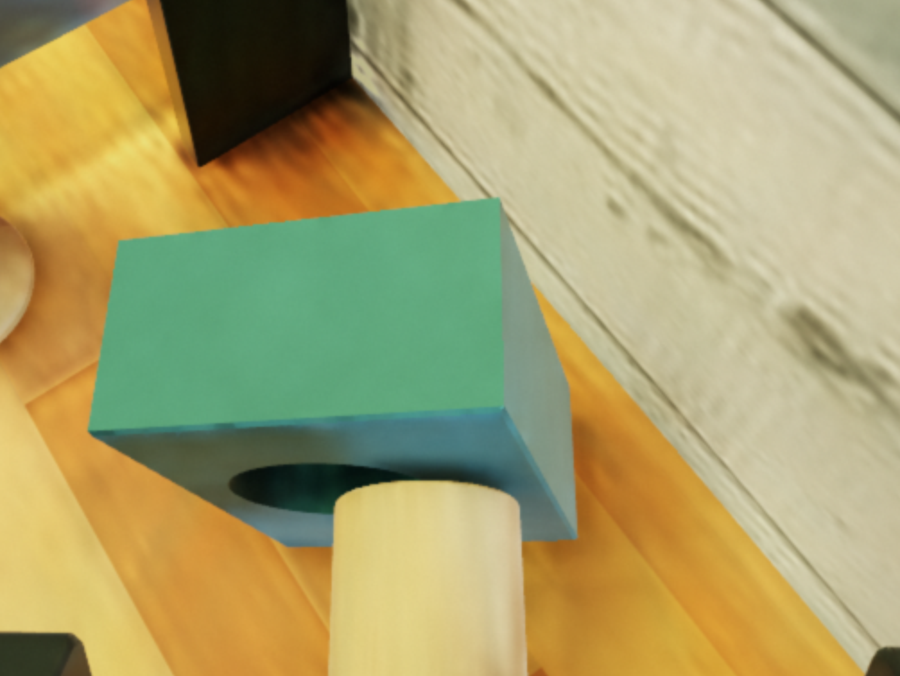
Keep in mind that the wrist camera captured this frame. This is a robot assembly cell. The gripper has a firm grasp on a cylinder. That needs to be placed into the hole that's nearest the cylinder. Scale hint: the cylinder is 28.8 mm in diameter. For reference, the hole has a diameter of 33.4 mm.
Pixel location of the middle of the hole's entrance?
(331, 491)
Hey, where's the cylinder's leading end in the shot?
(426, 503)
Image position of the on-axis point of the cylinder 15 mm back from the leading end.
(427, 603)
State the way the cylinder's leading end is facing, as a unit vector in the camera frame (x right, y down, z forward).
[0.02, -0.88, 0.47]
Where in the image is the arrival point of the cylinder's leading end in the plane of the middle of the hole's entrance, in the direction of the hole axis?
(426, 485)
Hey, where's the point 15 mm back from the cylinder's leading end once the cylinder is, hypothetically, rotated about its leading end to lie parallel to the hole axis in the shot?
(425, 603)
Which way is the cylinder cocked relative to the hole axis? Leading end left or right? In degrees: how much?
Left, 1°
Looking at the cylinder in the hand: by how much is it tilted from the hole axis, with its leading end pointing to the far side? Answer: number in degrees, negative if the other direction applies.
1
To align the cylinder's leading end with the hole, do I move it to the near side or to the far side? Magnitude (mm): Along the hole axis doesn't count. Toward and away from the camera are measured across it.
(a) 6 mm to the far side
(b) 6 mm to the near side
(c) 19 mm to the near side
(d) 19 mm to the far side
a
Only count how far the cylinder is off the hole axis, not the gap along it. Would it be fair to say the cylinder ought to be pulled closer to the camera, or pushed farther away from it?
pushed
